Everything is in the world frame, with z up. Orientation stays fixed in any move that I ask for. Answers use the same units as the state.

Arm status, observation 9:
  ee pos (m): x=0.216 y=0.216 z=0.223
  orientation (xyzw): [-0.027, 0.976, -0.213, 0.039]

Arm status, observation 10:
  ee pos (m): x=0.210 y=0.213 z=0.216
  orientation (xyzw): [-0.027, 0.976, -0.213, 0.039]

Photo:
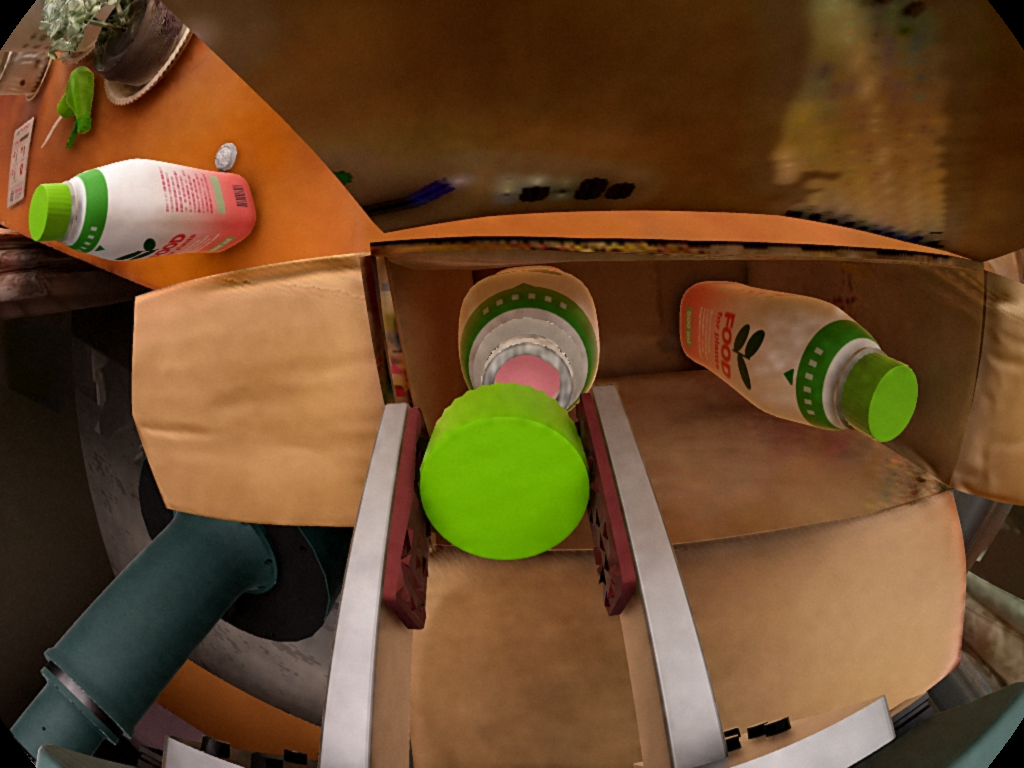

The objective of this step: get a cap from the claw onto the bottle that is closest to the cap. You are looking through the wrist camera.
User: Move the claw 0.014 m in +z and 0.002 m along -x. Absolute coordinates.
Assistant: x=0.208 y=0.213 z=0.230
